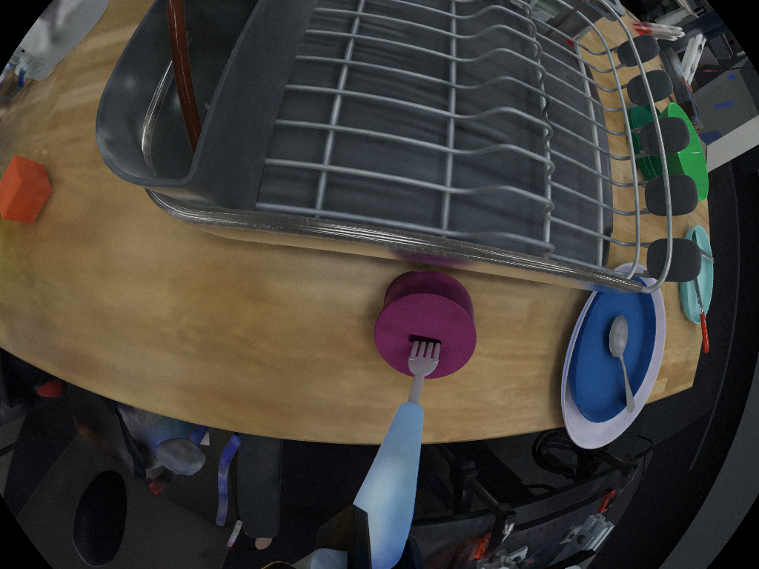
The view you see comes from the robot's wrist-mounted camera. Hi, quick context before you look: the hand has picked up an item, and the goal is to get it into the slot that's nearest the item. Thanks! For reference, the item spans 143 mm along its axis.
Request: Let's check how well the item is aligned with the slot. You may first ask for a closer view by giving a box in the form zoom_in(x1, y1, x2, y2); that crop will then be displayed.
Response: zoom_in(380, 320, 480, 420)
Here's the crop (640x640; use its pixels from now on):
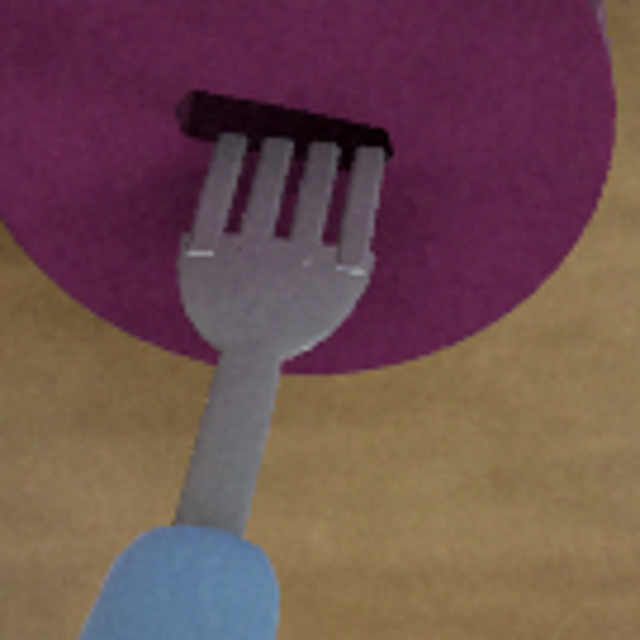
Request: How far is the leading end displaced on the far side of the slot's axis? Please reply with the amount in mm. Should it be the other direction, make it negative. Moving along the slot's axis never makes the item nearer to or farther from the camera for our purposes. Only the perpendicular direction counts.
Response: 0.5
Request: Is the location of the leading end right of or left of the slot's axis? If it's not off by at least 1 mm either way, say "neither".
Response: Right
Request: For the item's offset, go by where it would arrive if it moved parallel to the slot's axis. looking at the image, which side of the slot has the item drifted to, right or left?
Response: right
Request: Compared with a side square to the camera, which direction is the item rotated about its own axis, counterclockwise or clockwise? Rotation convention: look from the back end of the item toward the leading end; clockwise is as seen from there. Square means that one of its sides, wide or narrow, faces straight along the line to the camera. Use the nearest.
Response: Counterclockwise
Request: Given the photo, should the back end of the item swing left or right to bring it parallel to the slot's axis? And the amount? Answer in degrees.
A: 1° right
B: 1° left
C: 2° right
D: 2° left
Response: C
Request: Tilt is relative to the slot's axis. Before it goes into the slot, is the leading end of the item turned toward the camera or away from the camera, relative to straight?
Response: toward
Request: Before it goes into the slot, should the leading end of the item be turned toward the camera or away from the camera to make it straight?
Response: away
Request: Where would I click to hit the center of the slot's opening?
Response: (283, 131)
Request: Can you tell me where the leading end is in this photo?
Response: (301, 143)
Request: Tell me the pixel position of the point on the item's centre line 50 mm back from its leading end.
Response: (220, 501)
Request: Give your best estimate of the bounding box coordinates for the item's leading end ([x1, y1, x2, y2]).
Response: [218, 129, 385, 157]
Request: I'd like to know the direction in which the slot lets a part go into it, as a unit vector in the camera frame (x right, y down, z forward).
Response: [0.22, -0.40, 0.89]
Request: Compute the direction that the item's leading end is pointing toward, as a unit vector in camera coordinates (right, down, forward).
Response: [0.26, -0.44, 0.86]
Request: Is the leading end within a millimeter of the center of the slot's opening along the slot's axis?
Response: Yes
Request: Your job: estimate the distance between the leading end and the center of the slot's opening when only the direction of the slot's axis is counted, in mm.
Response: 0.8 mm
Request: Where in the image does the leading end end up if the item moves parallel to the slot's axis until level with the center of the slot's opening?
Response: (302, 138)
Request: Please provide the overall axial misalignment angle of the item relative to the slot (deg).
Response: 4°
